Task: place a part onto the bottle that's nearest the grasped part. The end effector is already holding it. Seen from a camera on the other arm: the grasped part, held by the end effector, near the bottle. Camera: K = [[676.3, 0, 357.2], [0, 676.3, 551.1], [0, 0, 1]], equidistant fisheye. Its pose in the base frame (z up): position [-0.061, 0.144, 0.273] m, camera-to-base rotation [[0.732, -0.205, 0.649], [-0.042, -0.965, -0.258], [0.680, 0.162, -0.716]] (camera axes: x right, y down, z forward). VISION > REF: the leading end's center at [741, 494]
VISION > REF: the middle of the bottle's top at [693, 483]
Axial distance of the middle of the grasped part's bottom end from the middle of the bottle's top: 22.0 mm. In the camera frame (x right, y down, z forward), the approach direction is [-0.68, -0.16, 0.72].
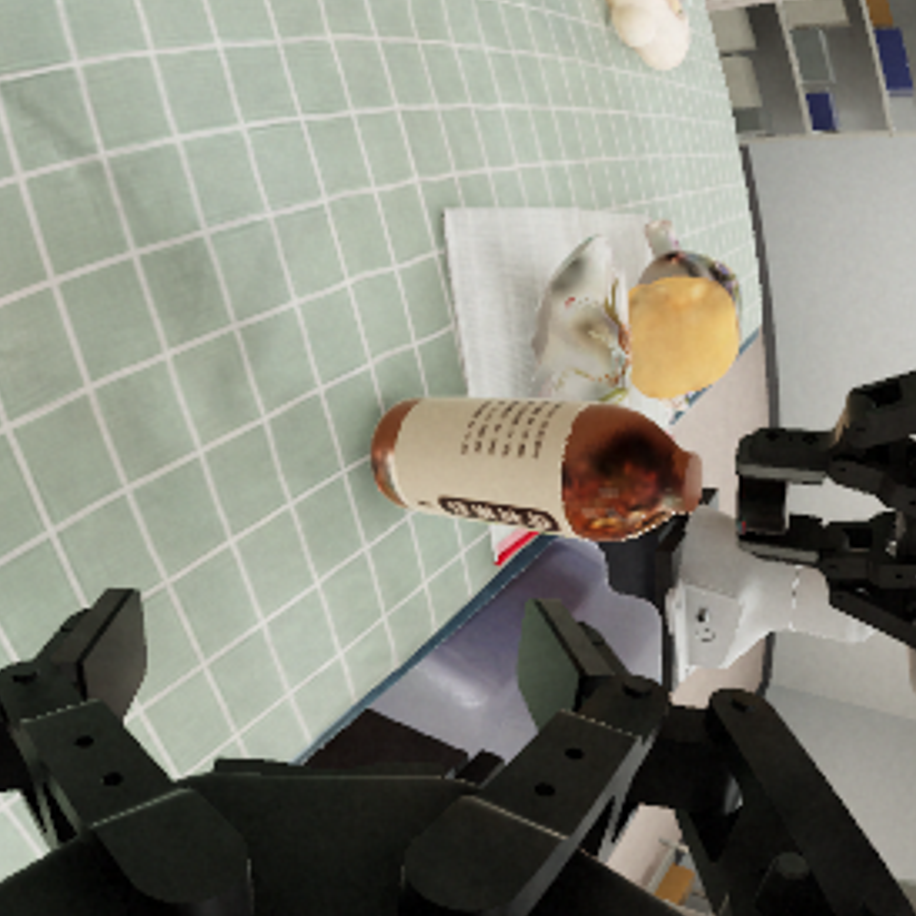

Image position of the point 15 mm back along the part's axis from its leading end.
[775, 497]
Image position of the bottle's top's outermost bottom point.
[690, 513]
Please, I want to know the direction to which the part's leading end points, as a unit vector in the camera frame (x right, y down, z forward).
[-0.76, -0.10, 0.64]
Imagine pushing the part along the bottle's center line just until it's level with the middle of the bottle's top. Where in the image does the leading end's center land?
[695, 487]
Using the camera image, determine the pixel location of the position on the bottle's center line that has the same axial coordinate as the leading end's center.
[741, 489]
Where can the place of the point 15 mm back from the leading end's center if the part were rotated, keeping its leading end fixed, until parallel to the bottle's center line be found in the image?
[774, 499]
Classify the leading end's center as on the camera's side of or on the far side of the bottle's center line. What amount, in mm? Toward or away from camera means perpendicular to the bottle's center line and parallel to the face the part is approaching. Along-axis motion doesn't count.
Unclear from this view: somewhere between 8 mm to the camera's side and 12 mm to the far side. A closer look or another angle would help.
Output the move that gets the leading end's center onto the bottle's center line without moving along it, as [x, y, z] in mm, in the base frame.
[-1.9, 2.4, 0.0]
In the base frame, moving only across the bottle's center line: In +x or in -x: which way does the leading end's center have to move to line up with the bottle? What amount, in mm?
Unclear from this view: somewhere between 12 mm -x and 6 mm +x. I'd look again from closer, or from another side.
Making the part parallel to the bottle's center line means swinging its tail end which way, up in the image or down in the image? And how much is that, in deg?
3 degrees down
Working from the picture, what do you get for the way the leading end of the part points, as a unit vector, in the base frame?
[-0.12, -0.03, -0.99]
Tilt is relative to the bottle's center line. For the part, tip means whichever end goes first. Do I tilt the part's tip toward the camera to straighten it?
No.
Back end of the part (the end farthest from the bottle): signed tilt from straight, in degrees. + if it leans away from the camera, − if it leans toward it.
7°
